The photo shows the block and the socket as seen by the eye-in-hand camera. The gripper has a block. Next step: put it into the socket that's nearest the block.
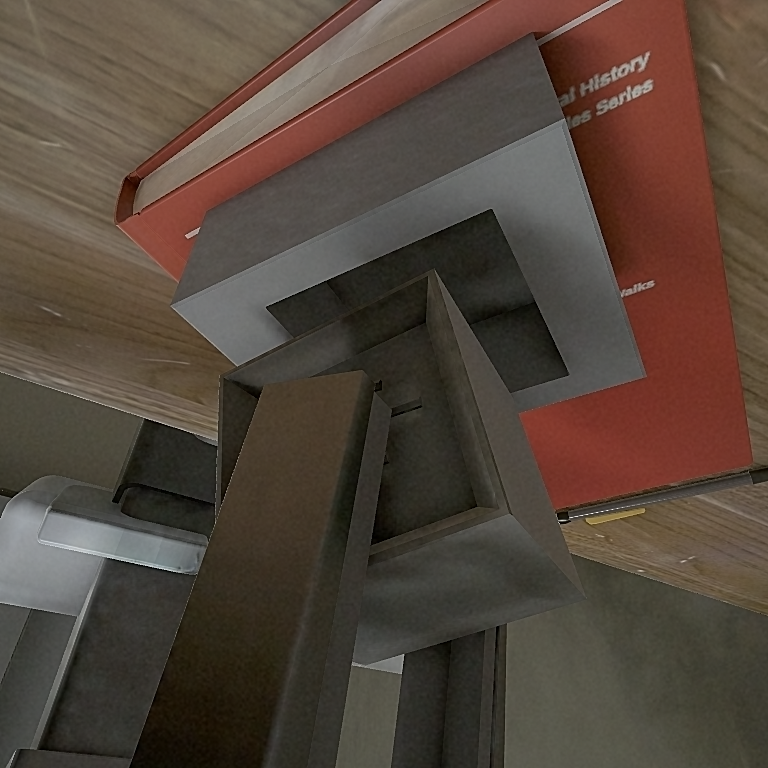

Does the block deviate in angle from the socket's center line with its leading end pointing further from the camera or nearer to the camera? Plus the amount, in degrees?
nearer, 2 deg
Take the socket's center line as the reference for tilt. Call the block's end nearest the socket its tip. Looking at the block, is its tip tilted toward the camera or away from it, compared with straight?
toward
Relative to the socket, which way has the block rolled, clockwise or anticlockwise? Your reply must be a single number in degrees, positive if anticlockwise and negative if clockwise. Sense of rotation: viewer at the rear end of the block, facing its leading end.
-1
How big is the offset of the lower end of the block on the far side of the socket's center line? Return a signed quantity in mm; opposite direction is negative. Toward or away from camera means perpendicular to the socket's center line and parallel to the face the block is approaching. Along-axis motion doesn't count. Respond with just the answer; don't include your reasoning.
1.4
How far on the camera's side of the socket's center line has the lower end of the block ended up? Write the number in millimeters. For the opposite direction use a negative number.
-1.4
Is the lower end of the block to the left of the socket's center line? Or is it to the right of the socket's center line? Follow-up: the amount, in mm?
left, 11.9 mm
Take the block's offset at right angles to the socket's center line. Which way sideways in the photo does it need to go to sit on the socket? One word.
right
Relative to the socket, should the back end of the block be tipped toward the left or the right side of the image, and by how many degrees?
Toward the left side, 10 degrees
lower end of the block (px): x=378, y=387
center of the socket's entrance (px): x=425, y=343
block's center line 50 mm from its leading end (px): x=416, y=587
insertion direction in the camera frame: [0.02, -0.77, 0.64]
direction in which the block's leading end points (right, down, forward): [-0.15, -0.77, 0.62]
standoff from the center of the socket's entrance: 13.9 mm
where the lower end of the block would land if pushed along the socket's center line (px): x=380, y=346
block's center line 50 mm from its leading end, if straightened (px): x=370, y=588
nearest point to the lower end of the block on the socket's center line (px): x=427, y=383
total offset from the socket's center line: 12.0 mm
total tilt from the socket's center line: 10 deg
